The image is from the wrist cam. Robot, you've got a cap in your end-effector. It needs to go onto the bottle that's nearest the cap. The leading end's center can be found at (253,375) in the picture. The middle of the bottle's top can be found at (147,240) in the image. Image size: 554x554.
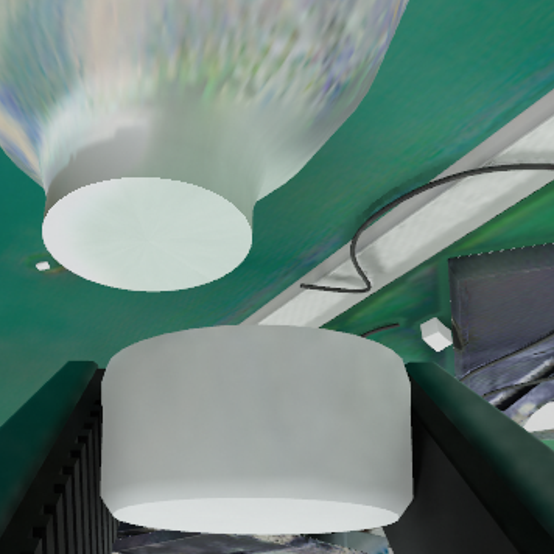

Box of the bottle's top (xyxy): [41, 177, 251, 291]
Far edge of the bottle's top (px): (152,291)
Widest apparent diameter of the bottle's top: 210 px
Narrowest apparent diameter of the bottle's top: 113 px
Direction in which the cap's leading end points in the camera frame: [0.02, -0.96, 0.29]
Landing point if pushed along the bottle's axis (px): (249,197)
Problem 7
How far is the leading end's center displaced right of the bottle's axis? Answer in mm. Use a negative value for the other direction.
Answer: 14
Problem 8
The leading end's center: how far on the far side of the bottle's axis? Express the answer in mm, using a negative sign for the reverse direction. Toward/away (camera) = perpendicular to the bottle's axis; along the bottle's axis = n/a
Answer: -11
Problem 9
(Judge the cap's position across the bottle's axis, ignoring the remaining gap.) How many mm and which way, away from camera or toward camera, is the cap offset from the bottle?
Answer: 11 mm toward the camera.
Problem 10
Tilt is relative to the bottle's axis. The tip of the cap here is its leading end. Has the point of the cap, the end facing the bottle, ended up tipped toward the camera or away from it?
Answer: Toward the camera
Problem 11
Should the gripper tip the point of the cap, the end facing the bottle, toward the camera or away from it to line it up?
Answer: Away from it
